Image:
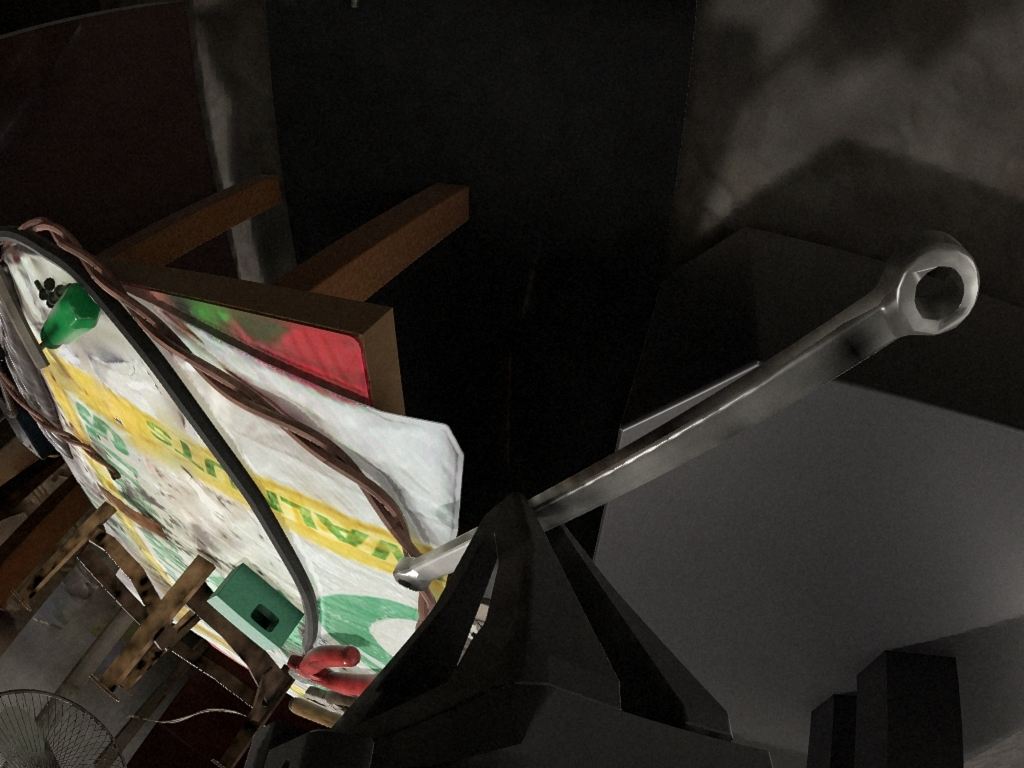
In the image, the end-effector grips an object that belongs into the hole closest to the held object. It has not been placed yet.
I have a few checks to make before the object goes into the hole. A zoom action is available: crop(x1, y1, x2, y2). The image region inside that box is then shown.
crop(160, 378, 550, 768)
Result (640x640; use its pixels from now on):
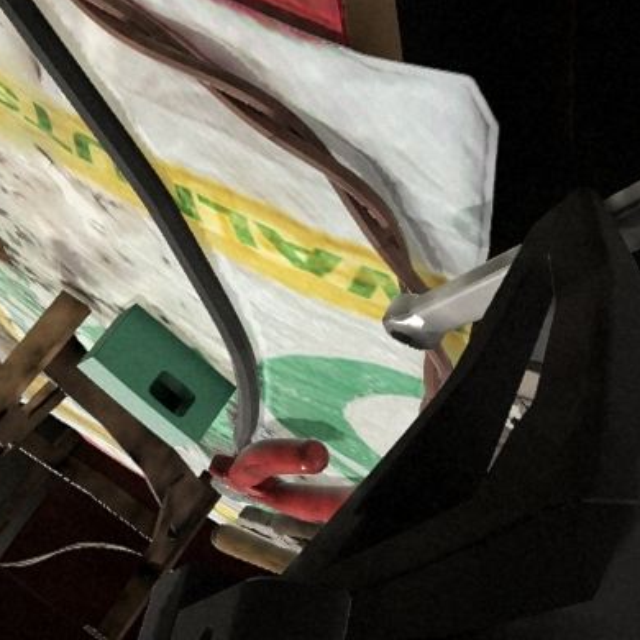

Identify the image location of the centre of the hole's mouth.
x=172, y=394

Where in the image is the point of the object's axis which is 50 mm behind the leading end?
x=524, y=272

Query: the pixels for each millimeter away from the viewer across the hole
2.2

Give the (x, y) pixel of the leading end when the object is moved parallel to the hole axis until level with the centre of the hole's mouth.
x=171, y=394

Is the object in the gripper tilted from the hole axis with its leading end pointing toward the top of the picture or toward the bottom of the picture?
down

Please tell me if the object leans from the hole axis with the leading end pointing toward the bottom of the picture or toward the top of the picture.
down

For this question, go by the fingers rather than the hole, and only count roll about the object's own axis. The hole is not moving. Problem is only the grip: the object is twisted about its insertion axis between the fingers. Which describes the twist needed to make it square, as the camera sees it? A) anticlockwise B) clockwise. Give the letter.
A

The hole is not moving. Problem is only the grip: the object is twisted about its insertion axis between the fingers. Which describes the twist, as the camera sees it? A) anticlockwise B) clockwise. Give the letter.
B

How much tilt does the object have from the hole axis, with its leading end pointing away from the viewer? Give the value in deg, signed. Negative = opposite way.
1

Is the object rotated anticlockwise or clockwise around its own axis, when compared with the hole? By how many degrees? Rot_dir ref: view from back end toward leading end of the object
anticlockwise, 6°
